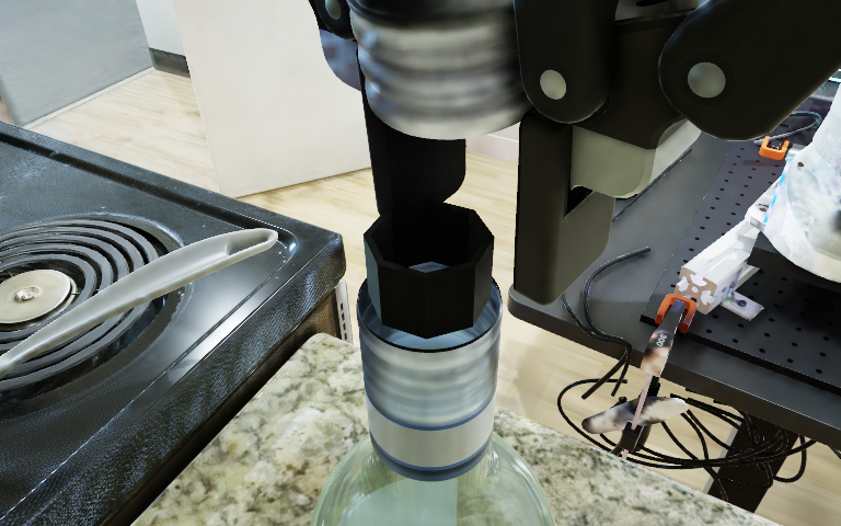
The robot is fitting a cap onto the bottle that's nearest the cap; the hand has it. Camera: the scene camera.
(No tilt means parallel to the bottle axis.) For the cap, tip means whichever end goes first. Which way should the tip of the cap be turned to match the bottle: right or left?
Left
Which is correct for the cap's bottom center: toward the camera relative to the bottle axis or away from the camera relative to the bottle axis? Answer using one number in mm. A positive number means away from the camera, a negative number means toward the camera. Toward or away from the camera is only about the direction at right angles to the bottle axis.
1
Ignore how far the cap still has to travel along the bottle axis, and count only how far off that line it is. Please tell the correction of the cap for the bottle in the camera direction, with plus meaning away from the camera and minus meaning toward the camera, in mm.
-1 mm
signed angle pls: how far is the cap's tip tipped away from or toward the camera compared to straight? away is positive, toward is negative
+7°
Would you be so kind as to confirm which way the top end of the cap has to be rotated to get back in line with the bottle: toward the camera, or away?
Away
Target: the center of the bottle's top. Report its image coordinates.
(428, 235)
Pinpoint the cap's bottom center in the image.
(459, 85)
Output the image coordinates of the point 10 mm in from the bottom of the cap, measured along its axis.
(454, 26)
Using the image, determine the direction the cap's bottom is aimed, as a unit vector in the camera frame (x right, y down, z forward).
[0.13, 0.69, 0.72]
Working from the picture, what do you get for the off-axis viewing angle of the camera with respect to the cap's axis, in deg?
59°
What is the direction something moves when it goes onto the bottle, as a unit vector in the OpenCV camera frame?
[0.02, 0.78, 0.63]
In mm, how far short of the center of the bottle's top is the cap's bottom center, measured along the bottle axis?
29 mm
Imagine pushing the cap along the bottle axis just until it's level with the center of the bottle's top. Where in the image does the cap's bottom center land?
(456, 231)
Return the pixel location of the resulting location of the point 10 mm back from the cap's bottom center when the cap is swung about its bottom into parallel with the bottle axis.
(461, 22)
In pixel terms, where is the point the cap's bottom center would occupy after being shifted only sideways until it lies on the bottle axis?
(426, 89)
